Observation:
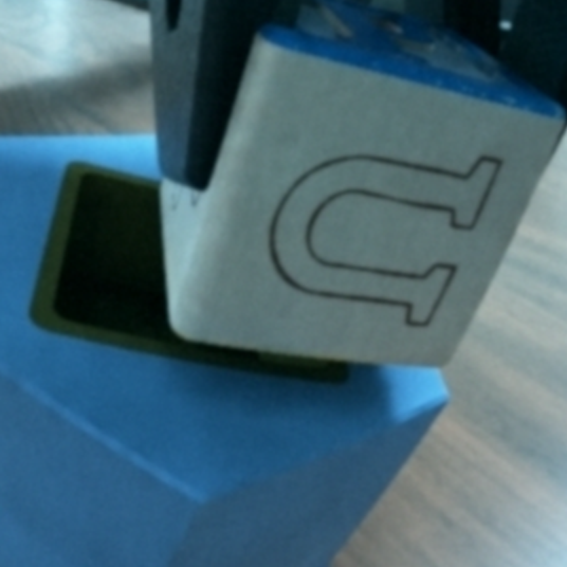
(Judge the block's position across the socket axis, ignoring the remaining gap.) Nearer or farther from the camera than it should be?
nearer
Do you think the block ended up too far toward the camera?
Yes
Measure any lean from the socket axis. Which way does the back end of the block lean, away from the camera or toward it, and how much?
Away from the camera, 4 degrees.
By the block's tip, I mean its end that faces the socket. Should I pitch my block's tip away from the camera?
Yes.
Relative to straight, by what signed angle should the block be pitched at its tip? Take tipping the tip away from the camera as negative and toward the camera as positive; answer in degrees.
-4°
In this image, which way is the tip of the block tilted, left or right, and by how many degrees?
Right, 2 degrees
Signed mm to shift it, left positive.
11.7 mm
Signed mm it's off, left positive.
-11.7 mm
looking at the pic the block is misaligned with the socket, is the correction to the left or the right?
to the left
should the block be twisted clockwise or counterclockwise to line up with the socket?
clockwise
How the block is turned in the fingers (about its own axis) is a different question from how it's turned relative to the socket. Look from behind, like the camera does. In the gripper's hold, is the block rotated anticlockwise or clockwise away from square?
It's rotated clockwise by 5 degrees.
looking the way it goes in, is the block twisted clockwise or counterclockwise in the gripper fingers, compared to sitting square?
clockwise
